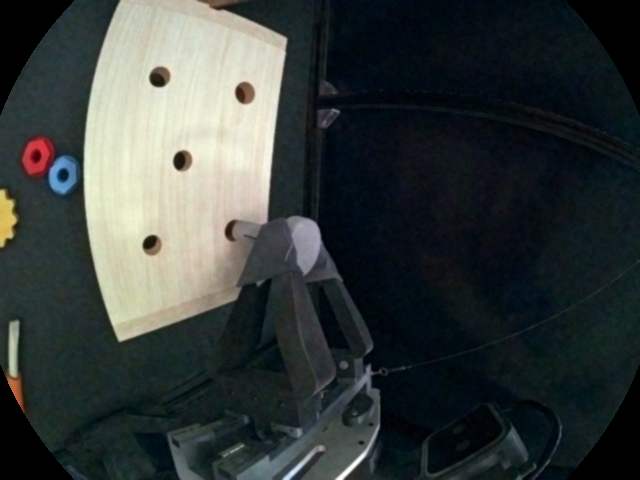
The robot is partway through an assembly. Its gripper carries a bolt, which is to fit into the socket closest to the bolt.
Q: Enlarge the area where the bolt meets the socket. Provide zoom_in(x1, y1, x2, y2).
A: zoom_in(190, 180, 290, 280)
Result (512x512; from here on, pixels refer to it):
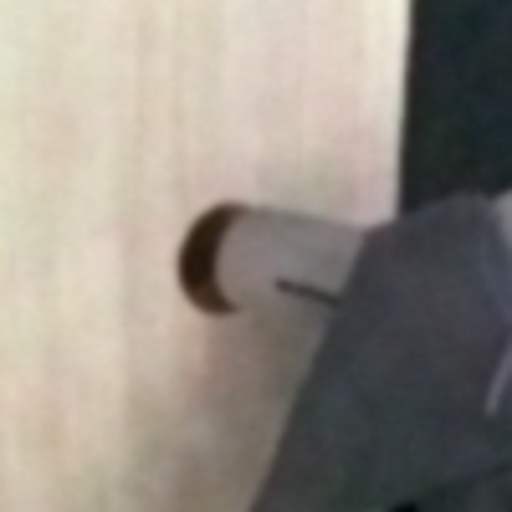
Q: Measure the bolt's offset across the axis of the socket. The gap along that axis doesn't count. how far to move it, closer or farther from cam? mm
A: closer, 1.6 mm
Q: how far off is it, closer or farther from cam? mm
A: farther, 1.6 mm
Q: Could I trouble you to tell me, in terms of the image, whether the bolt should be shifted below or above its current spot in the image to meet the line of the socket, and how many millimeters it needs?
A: Below, 1.6 mm
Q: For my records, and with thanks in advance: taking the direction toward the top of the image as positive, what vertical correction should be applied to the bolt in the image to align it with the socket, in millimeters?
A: -1.6 mm
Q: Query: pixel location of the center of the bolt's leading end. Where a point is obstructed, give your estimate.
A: (256, 258)
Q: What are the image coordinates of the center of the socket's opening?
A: (227, 259)
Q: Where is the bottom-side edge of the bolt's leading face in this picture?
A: (238, 309)
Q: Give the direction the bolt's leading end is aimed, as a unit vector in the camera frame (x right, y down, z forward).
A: [-0.85, -0.21, 0.48]
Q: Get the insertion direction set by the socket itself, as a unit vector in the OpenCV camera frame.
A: [-0.78, -0.26, 0.56]
